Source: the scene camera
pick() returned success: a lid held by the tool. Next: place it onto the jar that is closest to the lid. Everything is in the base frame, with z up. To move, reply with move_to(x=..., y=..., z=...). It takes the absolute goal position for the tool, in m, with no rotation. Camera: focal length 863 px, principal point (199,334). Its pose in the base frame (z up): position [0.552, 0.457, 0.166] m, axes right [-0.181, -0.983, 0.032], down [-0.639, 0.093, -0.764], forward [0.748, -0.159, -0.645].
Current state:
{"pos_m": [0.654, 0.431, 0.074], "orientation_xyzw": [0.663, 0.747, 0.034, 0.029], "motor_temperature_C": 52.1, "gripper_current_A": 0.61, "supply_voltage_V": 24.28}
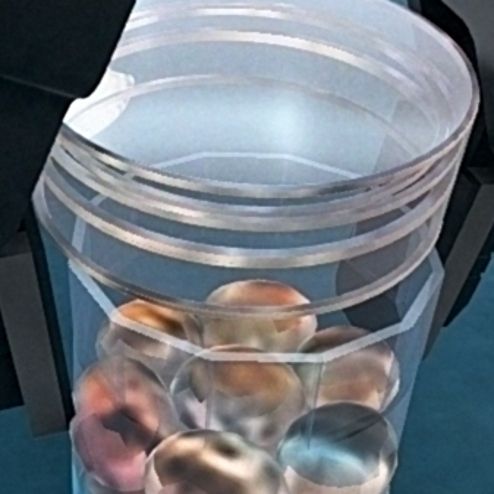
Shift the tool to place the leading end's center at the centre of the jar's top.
move_to(x=0.645, y=0.430, z=0.070)
